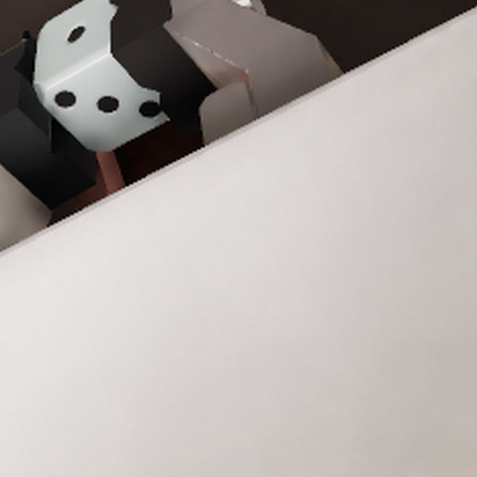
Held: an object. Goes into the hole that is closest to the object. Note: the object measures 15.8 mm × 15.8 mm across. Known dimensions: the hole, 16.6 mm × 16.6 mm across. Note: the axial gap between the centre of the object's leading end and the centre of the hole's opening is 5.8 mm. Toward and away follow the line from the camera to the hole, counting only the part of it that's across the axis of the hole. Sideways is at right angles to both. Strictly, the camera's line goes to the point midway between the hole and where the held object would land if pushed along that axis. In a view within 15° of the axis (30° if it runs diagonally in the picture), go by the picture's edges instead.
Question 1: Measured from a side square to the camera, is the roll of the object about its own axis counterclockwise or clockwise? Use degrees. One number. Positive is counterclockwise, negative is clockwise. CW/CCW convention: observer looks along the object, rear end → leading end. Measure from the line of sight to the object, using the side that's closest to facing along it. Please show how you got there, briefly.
Across its leading end, its midline runs from [95, 123] to [182, 76]
Square to the camera, that would run from [100, 138] to [175, 63]
So it's rolled about 26° clockwise
Final answer: -26
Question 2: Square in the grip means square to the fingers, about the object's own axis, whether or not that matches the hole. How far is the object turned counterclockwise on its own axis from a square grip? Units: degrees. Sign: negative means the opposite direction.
-1
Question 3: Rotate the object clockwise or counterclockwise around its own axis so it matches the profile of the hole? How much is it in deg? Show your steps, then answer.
Across its leading end, its midline runs from [95, 123] to [182, 76]
Matched to the hole, that would run from [96, 129] to [181, 71]
So it's rolled about 9° clockwise
Final answer: Counterclockwise, 9°
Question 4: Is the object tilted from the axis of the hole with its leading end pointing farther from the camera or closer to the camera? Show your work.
If it were straight, the object would be seen about 38° from end-on
It's seen about 55° from end-on
Its rear end leans 55 - 38 = 17° farther from the camera, so its leading end points closer to the camera
Final answer: Closer
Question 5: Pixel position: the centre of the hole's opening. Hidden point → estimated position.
[142, 129]
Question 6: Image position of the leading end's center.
[138, 100]
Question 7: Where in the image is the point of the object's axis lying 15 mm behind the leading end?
[78, 36]
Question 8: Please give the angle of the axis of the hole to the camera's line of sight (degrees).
37°
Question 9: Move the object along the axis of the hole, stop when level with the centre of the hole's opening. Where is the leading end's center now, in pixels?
[154, 118]
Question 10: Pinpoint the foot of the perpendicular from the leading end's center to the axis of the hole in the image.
[126, 112]
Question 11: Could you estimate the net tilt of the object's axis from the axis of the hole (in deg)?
17°
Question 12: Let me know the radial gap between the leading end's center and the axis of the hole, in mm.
2.6 mm
